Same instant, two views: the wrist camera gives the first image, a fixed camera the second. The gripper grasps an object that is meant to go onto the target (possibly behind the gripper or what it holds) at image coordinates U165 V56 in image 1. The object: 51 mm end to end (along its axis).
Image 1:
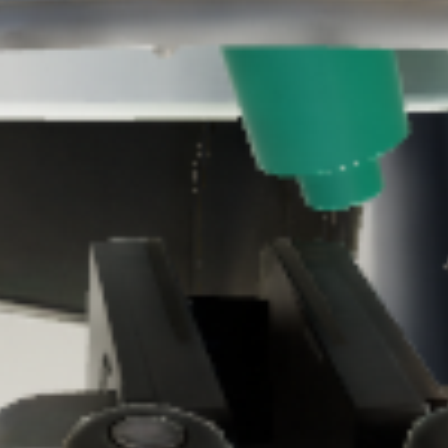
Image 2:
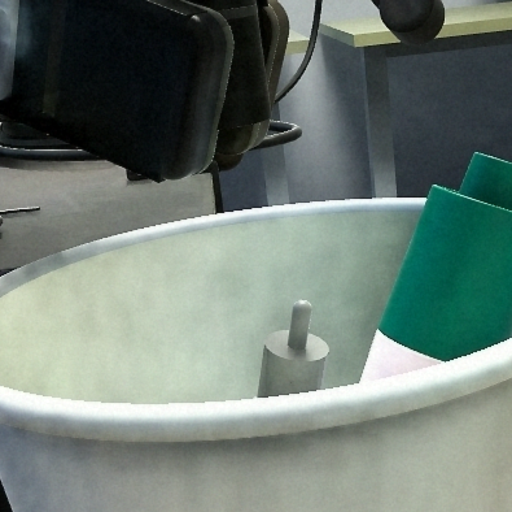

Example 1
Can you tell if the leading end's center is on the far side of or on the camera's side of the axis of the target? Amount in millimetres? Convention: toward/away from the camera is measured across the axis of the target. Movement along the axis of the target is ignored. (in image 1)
9 mm to the camera's side
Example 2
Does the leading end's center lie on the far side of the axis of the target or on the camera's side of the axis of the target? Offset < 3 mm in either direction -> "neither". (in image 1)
Camera's side
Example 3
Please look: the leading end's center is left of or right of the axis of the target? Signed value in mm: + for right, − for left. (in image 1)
4
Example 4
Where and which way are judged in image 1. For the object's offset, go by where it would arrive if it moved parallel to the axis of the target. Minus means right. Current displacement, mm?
-4 mm
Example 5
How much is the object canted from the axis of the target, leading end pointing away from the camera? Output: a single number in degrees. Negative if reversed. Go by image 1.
0.4
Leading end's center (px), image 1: x=210, y=298
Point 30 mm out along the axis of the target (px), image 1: x=172, y=358
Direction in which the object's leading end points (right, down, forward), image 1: [-0.01, -1.00, 0.03]
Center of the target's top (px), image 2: x=301, y=301
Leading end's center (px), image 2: x=225, y=122
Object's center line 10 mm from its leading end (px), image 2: x=214, y=43
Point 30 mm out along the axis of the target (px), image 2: x=276, y=71
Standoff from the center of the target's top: 24 mm
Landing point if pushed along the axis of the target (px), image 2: x=247, y=293
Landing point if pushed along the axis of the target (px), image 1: x=204, y=46
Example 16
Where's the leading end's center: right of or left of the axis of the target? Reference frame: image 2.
Left
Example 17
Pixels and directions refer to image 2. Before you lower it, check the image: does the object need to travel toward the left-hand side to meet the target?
No
